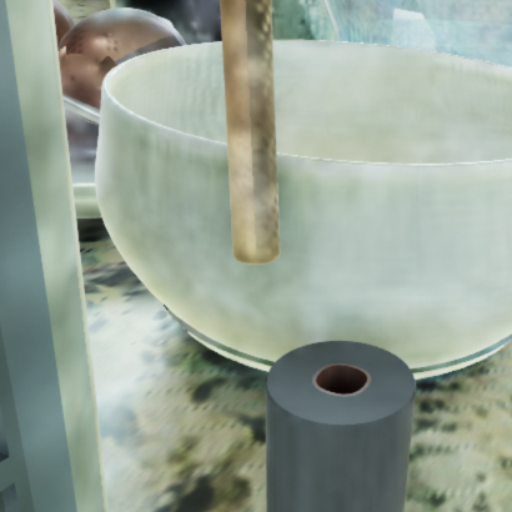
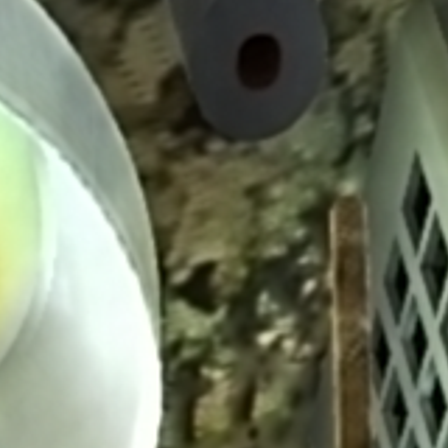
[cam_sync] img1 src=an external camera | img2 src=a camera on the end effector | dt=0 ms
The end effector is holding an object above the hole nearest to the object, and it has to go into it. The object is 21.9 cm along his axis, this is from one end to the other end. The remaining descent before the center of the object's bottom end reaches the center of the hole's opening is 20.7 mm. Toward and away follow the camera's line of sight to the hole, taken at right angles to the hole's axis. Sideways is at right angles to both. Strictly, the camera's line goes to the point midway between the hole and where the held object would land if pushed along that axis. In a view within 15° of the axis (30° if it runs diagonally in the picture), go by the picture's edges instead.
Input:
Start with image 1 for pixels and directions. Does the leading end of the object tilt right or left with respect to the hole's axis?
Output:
right

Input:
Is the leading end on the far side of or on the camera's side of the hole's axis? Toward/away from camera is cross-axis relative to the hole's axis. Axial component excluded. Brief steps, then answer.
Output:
Image 1: leading end at (257, 261), hole at (341, 379)
Image 2: leading end at (348, 208), hole at (259, 61)
Let g be the gap along the axis, d the offset away from image 1's camera, and s the offset to the right in image 1
s ≈ -11.0 mm
In image 1 it looks 13.7 mm out along the axis: 0.83 g + 0.56 d + 0.03 s = 13.7
In image 2 it looks 6.1 mm across the axis (right is positive): -1.0 d - 0.08 s = 6.1
Solving: g = 20.4 mm, d = -5.2 mm
Answer: camera's side

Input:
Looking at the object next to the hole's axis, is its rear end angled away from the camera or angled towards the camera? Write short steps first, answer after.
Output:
If it were straight, the object would be seen about 64° from end-on
It's seen about 78° from end-on
Its rear end leans 78 - 64 = 14° away from the camera, so its leading end points towards the camera
Answer: away
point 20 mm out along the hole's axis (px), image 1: (347, 249)
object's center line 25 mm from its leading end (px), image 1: (247, 41)
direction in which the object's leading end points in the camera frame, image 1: [-0.02, 0.97, 0.25]
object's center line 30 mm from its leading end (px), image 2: (353, 384)
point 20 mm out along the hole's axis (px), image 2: (287, 155)
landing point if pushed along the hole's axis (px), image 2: (318, 114)
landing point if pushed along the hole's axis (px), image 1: (259, 402)
